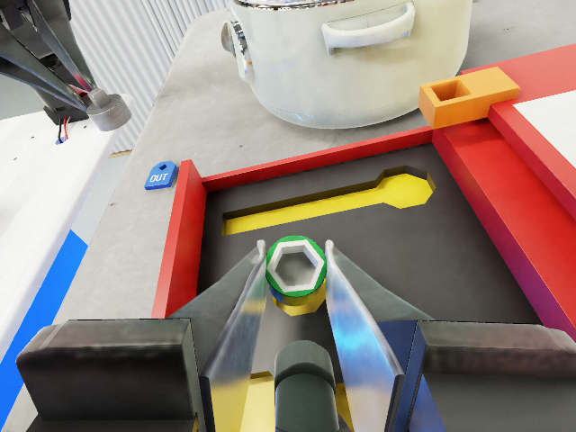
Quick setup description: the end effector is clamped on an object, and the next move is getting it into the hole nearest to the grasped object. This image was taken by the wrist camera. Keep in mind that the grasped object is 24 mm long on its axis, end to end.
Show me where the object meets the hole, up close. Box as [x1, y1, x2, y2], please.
[260, 210, 400, 350]
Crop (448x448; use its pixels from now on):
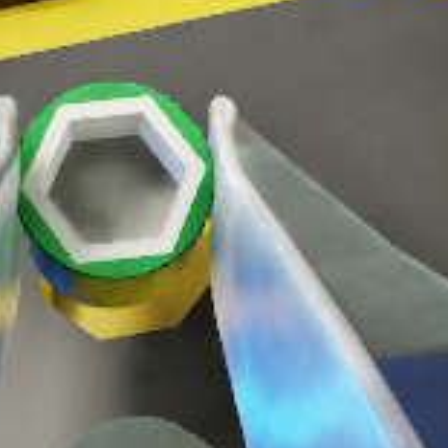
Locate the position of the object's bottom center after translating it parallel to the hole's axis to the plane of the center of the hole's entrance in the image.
(122, 252)
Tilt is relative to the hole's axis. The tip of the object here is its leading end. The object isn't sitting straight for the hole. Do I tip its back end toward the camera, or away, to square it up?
Away
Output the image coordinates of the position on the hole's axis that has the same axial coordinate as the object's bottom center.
(115, 218)
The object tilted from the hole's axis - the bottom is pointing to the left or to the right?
Left
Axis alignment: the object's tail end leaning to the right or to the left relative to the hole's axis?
Right
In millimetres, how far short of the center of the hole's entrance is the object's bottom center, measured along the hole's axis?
8.2 mm
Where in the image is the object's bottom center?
(110, 221)
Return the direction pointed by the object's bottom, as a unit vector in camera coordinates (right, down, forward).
[0.00, 0.37, 0.93]
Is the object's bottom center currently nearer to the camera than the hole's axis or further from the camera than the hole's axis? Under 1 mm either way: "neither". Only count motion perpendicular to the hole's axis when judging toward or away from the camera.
neither
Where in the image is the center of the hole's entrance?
(127, 249)
